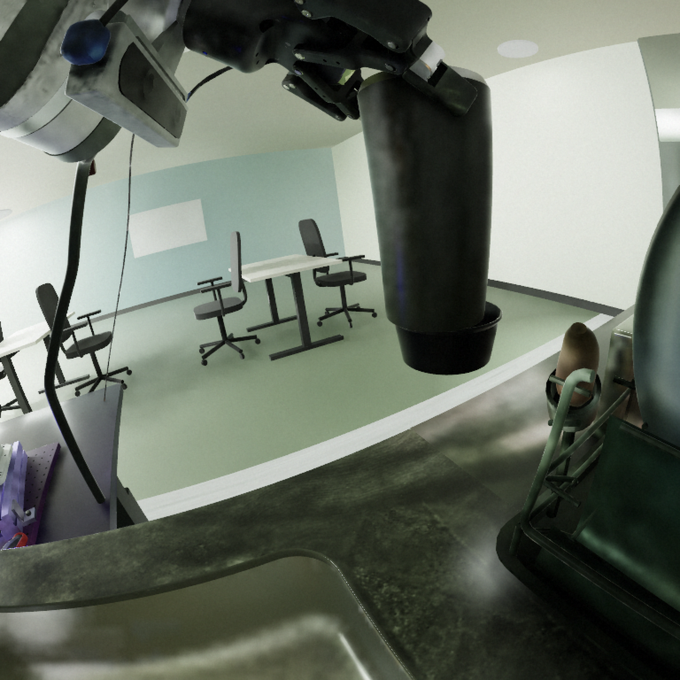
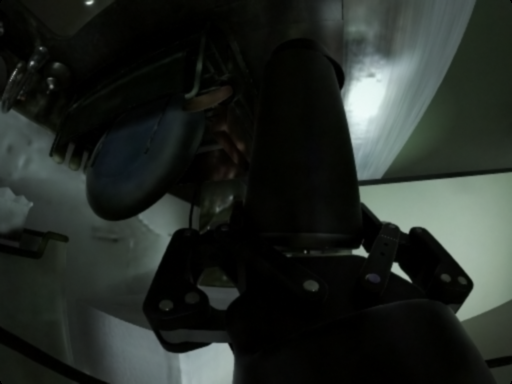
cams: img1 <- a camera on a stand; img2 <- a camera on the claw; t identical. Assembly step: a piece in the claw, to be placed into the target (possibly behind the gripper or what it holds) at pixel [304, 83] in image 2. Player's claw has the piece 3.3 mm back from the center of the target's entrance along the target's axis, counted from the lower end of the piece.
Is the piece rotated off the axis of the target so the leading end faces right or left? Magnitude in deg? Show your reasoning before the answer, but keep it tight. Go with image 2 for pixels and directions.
Leading end at (298, 76)
50 mm back along its center line: (301, 115)
If it were straight, that would be at (305, 116)
The difference has a component of 3.9 px left
At about 1.16 px/mm, that's 3.9 / 1.16 = 3.4 mm
Its tail end leans asin(3.4 / 50) = 4° that way, so its leading end points right
=> right, 4°
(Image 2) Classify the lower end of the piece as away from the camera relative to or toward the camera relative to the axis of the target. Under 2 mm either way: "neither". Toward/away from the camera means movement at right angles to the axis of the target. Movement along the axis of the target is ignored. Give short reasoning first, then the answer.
Image 2: leading end at (298, 76), target at (304, 83)
Image 1: leading end at (435, 312), target at (446, 311)
Let g be the gap along the axis, d the offset away from image 2's camera, and s the offset to the right in image 2
s ≈ -4.1 mm
In image 2 it looks -8.2 mm out along the axis: 0.71 g + 0.7 d + 0.01 s = -8.2
In image 1 it looks -0.7 mm out along the axis: 0.96 g + 0.2 d + 0.21 s = -0.7
Solving: g = 3.3 mm, d = -15.0 mm
=> toward
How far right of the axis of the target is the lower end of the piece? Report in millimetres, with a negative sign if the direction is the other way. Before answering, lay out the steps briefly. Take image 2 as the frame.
Leading end at (298, 76), target at (304, 83)
Gap along the axis ≈ 3.3 mm
Pushed straight in, it lands at (298, 74)
Its miss has a component of 4.0 px left
Scale that way ≈ 0.98 px/mm
Offset = 4.0 / 0.98 = 4.1 mm
=> -4.1
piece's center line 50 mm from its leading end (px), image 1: (433, 243)
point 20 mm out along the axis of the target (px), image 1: (445, 285)
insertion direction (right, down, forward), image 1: [0.13, 0.93, 0.35]
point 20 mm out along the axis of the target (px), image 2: (306, 97)
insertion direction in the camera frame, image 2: [-0.01, -0.95, 0.30]
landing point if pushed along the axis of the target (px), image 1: (435, 317)
